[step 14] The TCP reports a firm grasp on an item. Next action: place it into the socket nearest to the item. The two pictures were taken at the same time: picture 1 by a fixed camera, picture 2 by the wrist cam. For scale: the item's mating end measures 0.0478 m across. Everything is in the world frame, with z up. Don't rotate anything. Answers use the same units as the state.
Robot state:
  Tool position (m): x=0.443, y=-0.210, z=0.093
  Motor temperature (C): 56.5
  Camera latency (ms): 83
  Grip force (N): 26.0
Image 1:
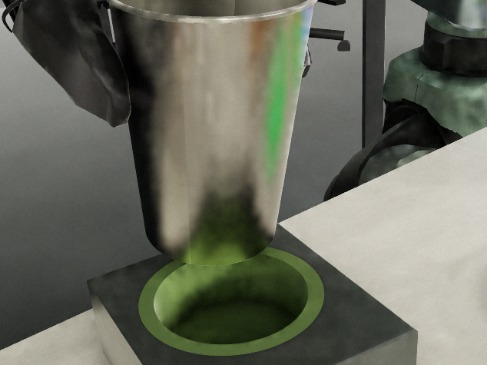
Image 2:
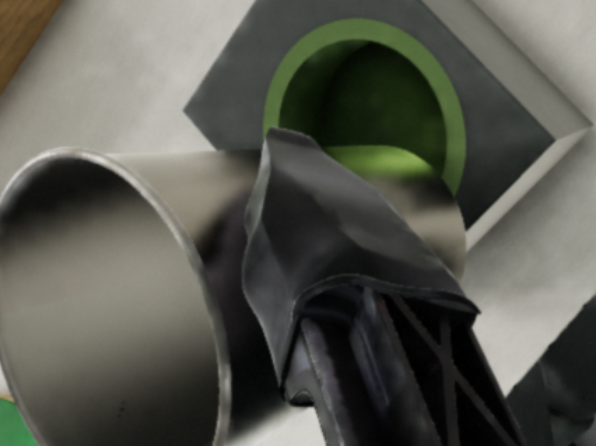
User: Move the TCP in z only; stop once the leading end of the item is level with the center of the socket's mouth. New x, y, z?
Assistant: x=0.443, y=-0.210, z=0.083
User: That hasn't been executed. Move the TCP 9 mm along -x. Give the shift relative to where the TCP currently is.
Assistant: x=-0.009, y=0.000, z=0.000
